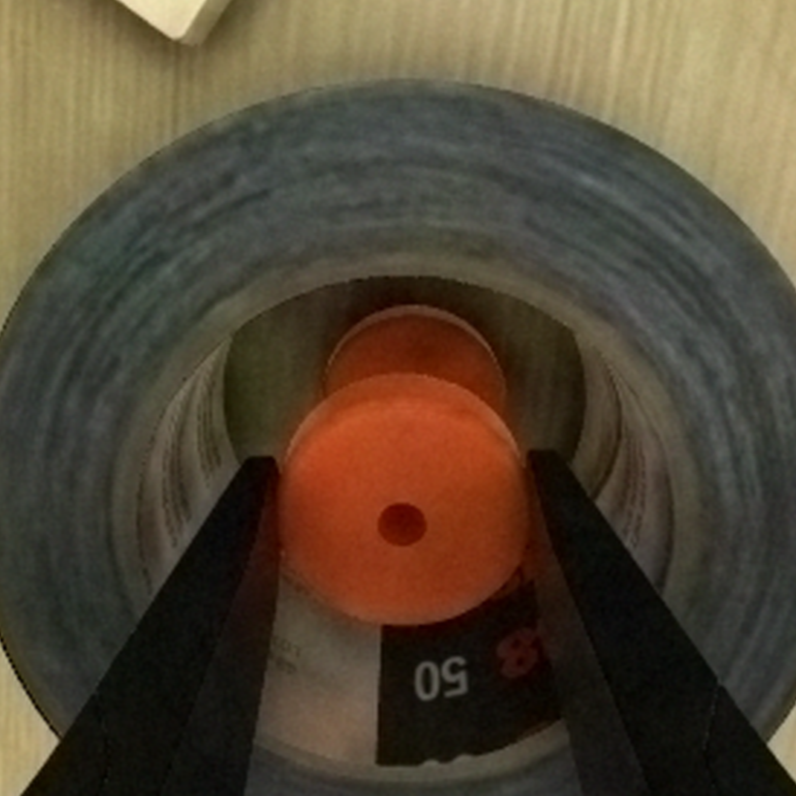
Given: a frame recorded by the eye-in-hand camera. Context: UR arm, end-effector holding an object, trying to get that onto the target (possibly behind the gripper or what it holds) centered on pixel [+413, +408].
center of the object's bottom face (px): (402, 480)
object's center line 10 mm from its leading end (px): (402, 520)
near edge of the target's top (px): (411, 316)
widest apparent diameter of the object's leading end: 237 px
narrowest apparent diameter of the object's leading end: 211 px
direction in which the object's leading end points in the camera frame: [0.03, -0.22, 0.98]
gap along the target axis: 27.8 mm
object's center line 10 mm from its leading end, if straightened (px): (402, 516)
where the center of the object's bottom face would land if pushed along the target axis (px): (402, 407)
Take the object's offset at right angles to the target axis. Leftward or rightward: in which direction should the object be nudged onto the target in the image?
Rightward
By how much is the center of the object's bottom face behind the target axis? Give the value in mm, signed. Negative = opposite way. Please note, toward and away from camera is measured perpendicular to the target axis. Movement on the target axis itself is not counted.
-0.2
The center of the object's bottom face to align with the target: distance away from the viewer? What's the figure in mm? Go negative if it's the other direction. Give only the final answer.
0.2
